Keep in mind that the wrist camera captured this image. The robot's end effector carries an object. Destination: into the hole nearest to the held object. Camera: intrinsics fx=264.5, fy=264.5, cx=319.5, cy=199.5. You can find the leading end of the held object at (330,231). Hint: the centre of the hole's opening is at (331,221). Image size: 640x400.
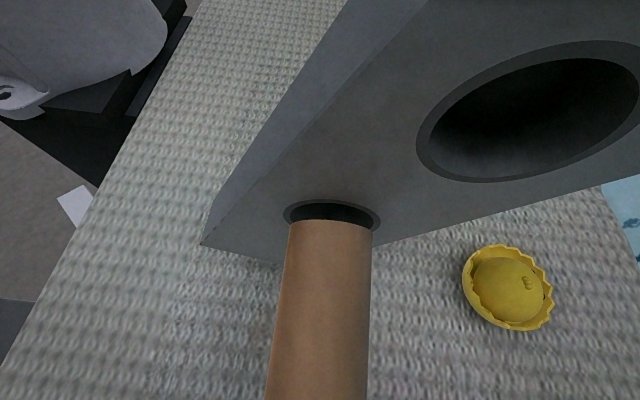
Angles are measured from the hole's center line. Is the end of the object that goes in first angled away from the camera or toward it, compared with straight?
toward
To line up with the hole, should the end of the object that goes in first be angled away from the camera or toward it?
away
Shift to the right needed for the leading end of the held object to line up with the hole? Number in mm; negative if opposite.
-0.2
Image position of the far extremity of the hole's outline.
(329,235)
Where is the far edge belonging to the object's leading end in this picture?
(330,239)
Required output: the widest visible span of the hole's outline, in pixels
84
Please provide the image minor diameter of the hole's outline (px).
32
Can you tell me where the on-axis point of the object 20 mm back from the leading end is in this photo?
(325,293)
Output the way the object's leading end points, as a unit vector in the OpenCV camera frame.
[0.10, -0.93, 0.34]
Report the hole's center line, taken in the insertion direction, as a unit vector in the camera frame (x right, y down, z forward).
[0.10, -0.89, 0.45]
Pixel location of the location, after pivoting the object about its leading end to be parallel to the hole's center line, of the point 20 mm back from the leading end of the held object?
(325,293)
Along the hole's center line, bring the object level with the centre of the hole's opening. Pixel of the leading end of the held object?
(331,221)
